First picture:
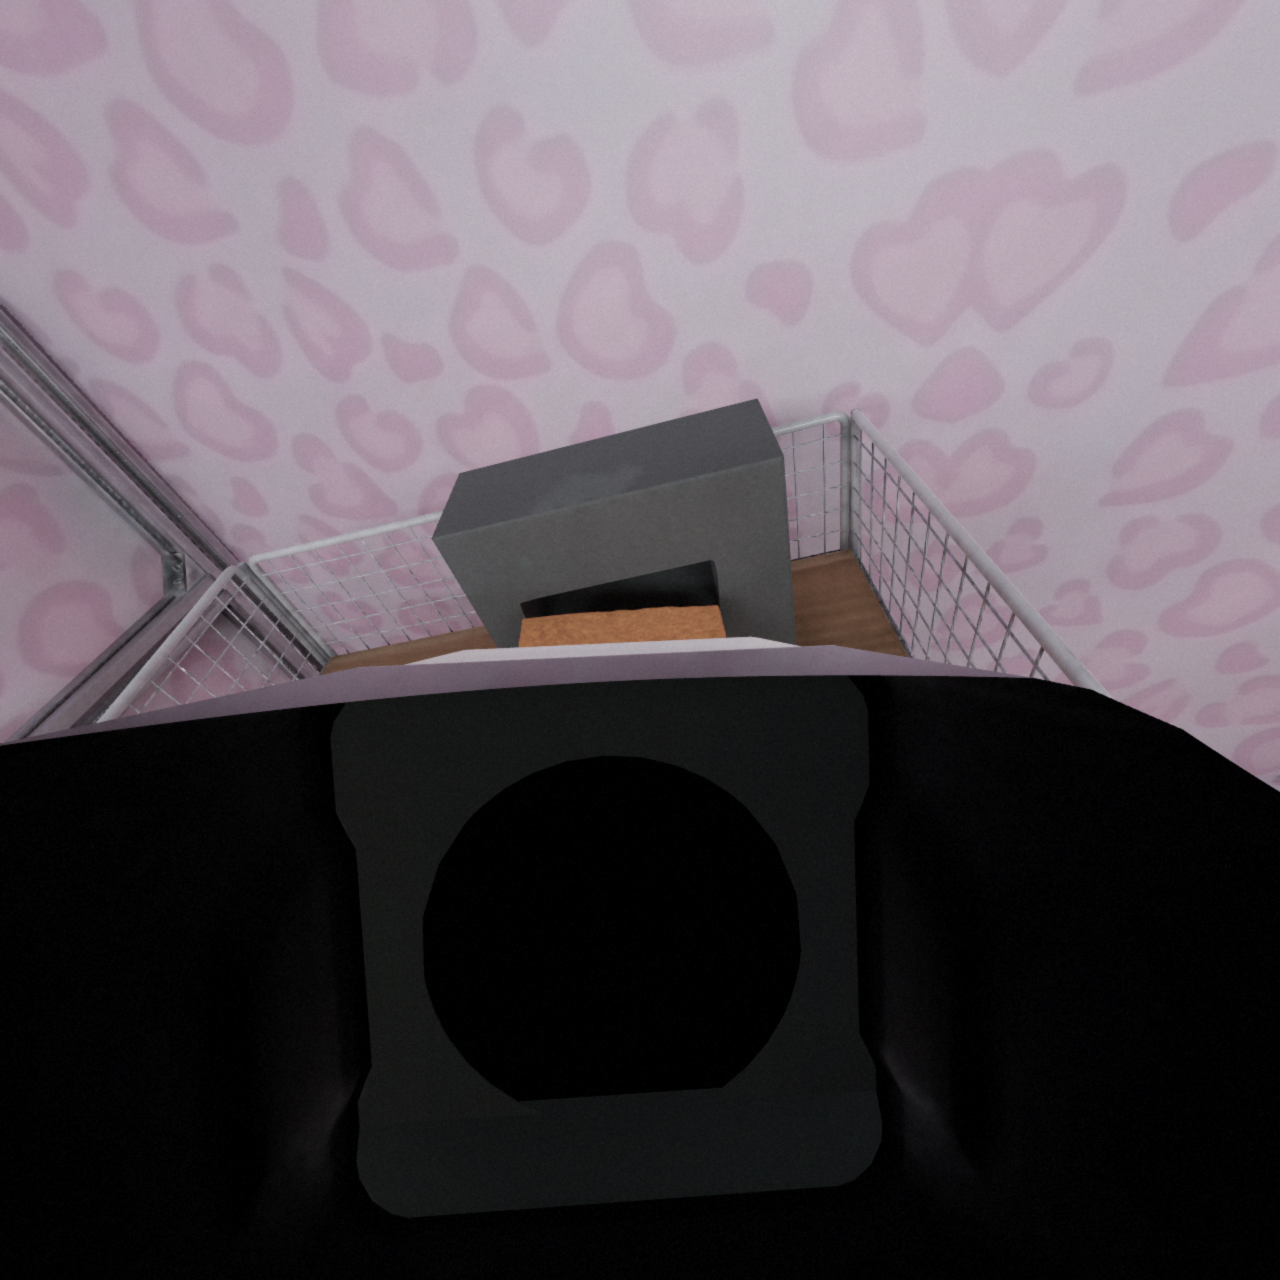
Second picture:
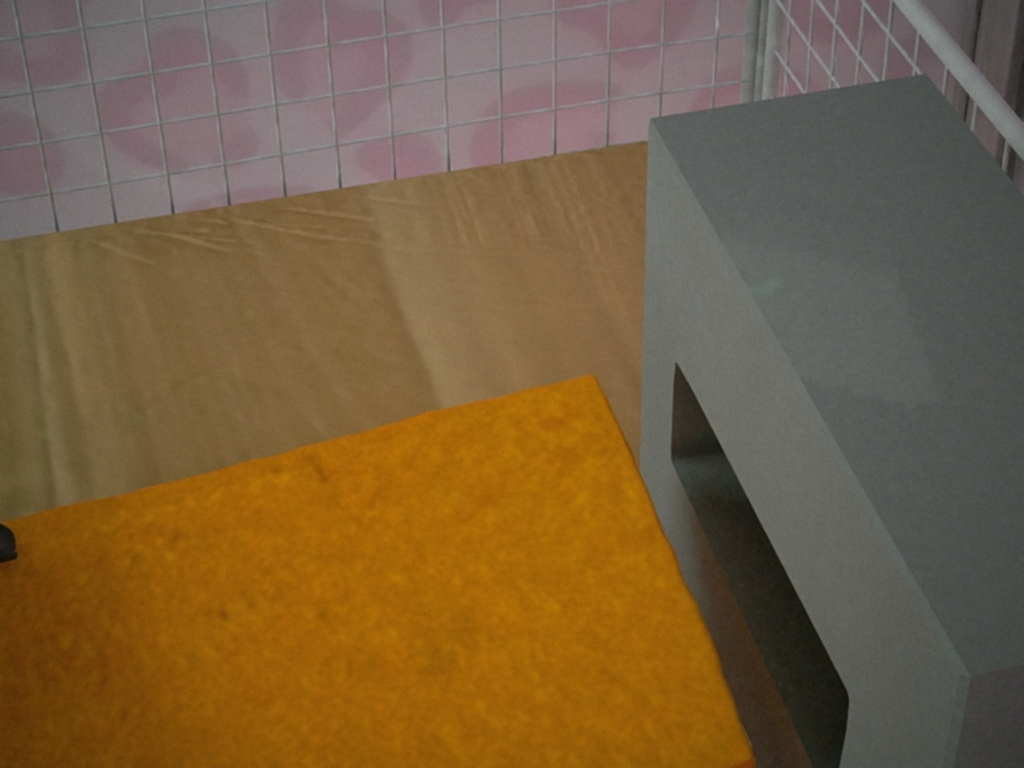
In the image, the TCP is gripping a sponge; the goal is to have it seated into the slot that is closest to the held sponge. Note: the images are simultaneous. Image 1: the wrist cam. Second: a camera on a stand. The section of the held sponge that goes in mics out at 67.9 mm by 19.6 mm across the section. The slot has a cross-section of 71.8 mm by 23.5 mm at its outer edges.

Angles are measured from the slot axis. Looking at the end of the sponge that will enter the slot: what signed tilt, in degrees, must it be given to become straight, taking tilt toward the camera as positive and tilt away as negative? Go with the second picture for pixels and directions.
-3°
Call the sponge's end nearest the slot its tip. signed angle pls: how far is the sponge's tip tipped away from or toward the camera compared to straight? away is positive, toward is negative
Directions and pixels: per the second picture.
-3°
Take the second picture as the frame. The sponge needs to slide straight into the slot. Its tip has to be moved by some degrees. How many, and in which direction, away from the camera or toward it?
3 degrees, away from the camera.
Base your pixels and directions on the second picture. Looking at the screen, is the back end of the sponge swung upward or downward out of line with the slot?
downward
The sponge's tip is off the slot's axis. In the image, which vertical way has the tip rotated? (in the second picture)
Up
